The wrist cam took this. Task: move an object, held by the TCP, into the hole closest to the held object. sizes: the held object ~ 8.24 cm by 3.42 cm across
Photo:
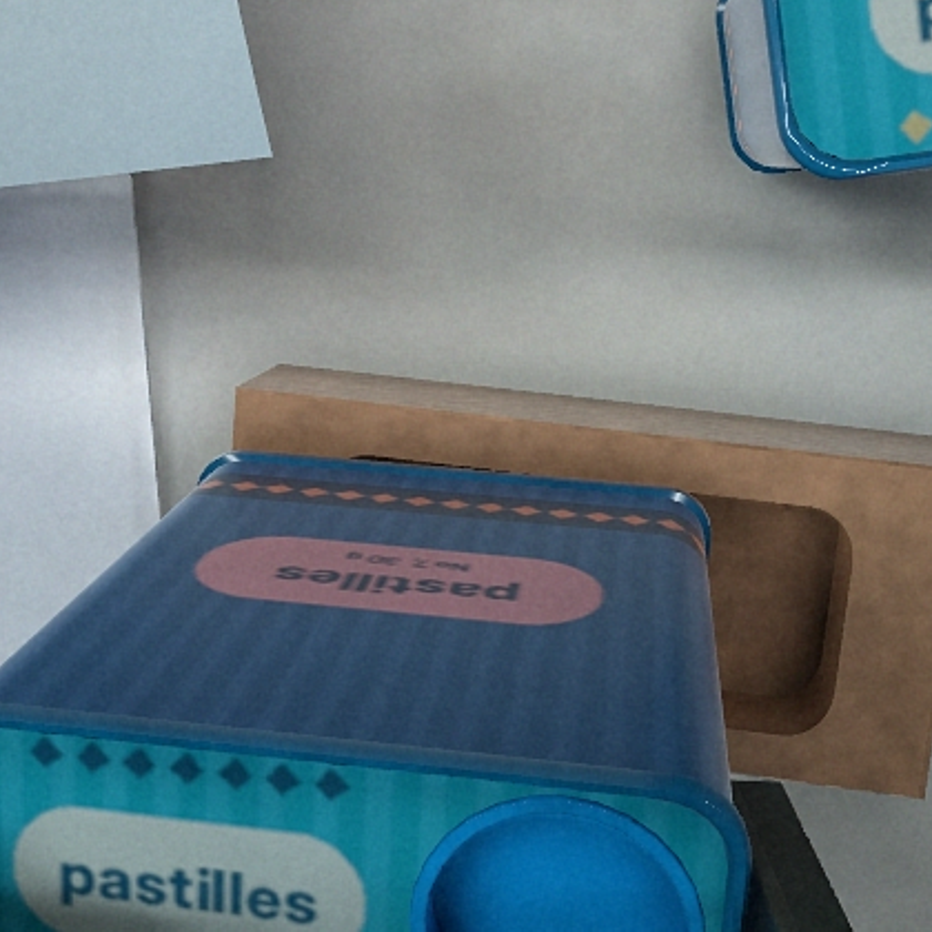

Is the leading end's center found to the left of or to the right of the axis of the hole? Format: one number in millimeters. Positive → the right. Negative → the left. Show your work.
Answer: Leading end at [448, 568], hole at [574, 595]
Gap along the axis ≈ 4.5 mm
Pushed straight in, it lands at [452, 560]
Its miss has a component of 127.0 px to the left
Scale that way ≈ 6.11 px/mm
Offset = 127.0 / 6.11 = 20.8 mm
So: -20.8
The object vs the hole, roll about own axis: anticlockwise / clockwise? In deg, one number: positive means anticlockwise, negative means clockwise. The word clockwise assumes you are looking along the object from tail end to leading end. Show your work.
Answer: Across its leading end, its midline runs from [200, 545] to [705, 591]
Matched to the hole, that would run from [200, 537] to [704, 599]
So it's rolled about 2° anticlockwise
So: 2
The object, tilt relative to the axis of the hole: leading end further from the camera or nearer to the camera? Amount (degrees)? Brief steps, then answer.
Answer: If it were straight, the object would be seen about 19° from end-on
It's seen about 22° from end-on
Its tail end leans 22 - 19 = 3° further from the camera, so its leading end points nearer to the camera
So: 3 degrees nearer
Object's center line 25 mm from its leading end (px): [422, 629]
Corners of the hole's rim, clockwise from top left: [323, 449], [859, 512], [828, 742], [307, 672]
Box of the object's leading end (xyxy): [200, 450, 709, 684]
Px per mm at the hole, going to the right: 6.1
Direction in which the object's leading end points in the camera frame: [0.11, -0.21, 0.97]
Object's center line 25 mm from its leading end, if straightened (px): [422, 618]
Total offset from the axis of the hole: 20.8 mm
